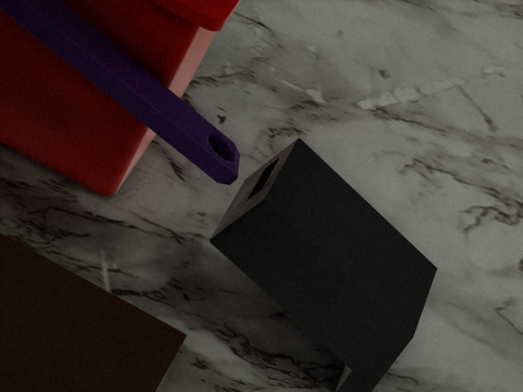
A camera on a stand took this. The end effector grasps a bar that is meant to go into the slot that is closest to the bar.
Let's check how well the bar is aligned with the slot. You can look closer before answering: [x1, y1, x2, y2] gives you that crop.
[120, 0, 340, 220]
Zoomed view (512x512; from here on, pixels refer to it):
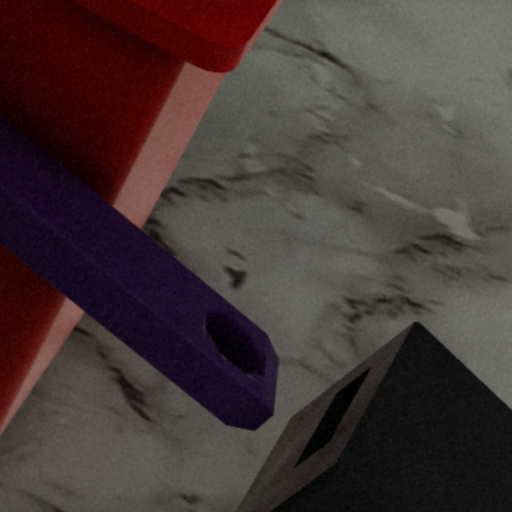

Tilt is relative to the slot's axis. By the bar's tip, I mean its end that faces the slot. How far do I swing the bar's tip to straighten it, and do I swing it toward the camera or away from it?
9°, toward the camera

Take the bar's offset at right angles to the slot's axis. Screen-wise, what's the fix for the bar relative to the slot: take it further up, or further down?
Take it further up on the screen.

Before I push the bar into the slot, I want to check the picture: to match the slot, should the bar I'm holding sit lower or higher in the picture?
higher

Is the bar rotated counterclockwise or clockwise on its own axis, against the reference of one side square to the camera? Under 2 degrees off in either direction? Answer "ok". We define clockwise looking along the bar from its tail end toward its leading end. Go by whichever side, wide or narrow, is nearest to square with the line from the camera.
clockwise

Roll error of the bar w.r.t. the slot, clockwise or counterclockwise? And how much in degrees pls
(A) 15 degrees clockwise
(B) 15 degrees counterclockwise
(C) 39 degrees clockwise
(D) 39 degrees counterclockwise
B

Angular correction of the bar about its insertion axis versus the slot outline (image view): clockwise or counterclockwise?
clockwise

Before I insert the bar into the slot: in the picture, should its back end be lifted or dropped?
Lifted

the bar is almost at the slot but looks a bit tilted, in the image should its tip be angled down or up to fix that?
its tip should be angled down.
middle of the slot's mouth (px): (333, 416)
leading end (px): (267, 395)
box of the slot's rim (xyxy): [292, 365, 372, 469]
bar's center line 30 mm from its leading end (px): (83, 245)
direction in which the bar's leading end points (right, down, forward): [0.72, 0.59, 0.36]
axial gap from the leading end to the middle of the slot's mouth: 8 mm
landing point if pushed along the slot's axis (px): (313, 438)
